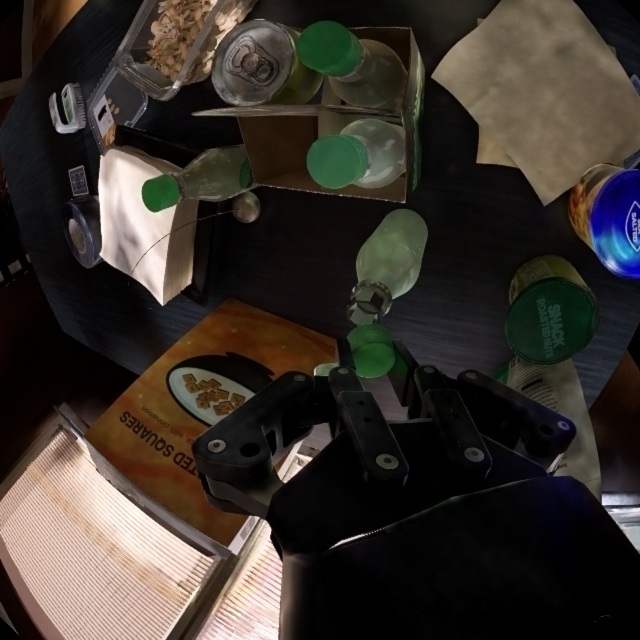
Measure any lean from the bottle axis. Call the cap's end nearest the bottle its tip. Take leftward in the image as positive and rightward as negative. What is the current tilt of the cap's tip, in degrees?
22°

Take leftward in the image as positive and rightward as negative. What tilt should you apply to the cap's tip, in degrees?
-22°

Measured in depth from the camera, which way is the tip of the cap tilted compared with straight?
Away from the camera

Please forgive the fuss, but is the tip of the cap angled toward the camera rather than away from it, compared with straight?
No

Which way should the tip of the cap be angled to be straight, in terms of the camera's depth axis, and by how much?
Toward the camera, 11°

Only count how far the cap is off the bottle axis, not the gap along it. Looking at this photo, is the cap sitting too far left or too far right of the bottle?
It's sitting too far right.

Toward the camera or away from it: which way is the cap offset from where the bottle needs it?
Away

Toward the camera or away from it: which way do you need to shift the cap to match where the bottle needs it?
Toward
